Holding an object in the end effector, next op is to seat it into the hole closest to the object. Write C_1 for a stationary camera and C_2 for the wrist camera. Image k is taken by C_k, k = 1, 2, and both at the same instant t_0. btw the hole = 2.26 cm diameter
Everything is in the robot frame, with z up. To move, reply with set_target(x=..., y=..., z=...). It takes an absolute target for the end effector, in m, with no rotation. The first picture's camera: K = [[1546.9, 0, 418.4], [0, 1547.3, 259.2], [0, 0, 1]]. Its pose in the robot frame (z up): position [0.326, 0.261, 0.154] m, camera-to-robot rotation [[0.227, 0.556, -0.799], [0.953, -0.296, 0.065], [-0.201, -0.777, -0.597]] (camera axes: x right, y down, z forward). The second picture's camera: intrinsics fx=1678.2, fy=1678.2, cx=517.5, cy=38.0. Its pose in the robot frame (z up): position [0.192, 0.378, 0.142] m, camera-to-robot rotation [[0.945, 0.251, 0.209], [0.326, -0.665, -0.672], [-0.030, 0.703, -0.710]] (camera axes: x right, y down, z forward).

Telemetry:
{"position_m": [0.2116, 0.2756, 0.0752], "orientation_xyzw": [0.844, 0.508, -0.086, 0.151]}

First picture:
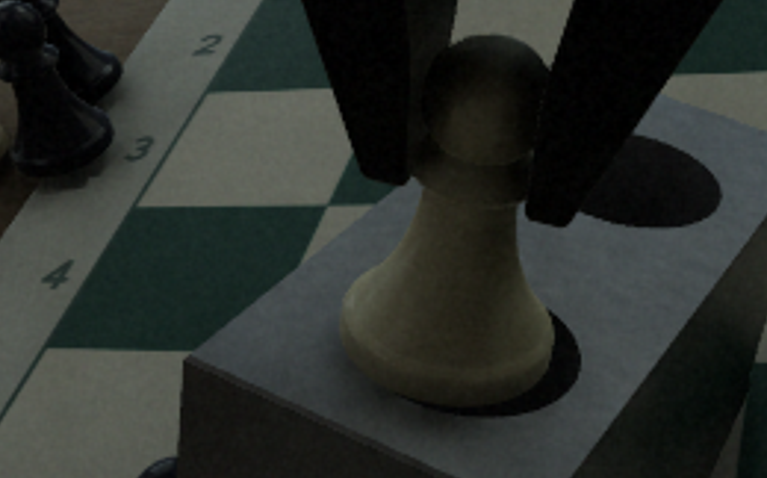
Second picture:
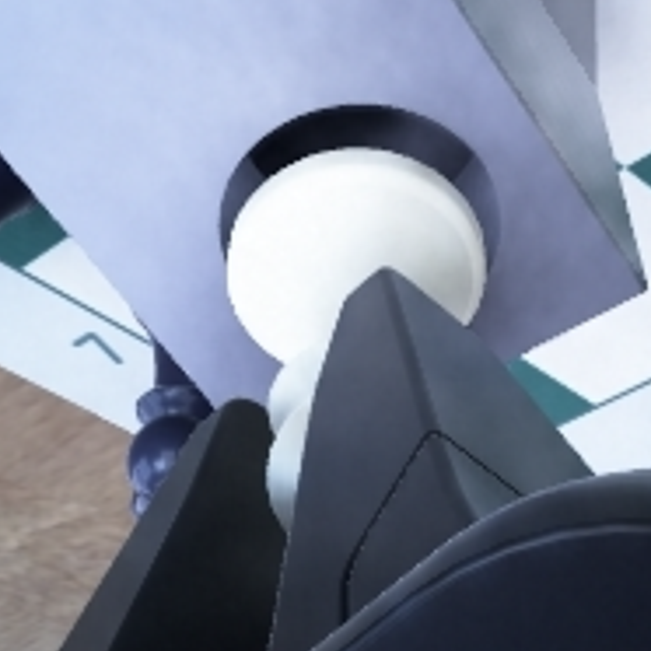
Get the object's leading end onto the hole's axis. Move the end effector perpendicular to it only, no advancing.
set_target(x=0.2112, y=0.2778, z=0.0744)
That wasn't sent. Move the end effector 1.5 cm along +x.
set_target(x=0.2266, y=0.2756, z=0.0752)
